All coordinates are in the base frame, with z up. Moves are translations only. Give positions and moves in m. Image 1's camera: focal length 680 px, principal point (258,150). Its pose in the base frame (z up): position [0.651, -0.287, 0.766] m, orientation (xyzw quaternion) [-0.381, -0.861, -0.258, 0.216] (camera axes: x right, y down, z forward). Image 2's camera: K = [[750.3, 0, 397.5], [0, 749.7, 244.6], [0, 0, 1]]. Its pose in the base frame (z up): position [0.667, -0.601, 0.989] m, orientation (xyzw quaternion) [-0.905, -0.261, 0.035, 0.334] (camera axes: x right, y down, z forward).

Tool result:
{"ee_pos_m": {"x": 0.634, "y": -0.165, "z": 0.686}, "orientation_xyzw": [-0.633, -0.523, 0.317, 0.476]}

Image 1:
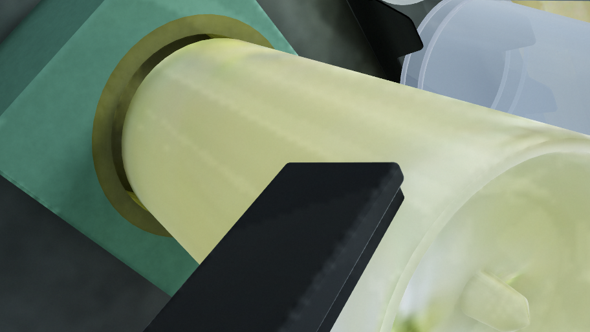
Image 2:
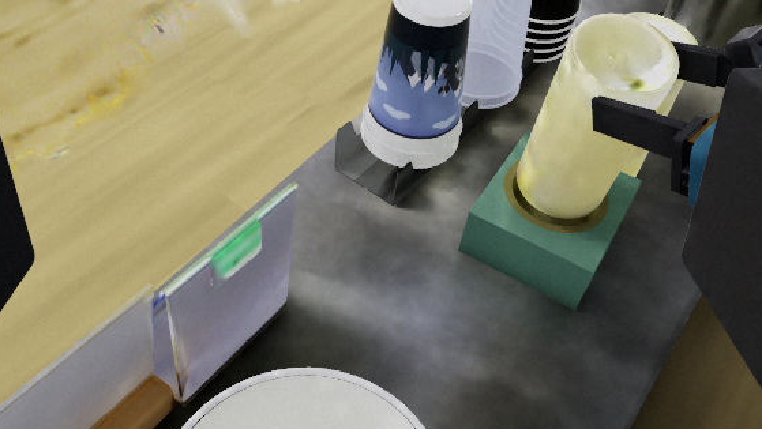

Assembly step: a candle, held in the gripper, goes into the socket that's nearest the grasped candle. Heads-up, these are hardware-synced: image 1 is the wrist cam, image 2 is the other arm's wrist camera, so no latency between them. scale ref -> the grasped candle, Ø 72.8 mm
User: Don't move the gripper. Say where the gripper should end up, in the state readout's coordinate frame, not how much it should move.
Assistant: {"x": 0.634, "y": -0.165, "z": 0.686}
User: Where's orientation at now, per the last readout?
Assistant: [-0.633, -0.523, 0.317, 0.476]
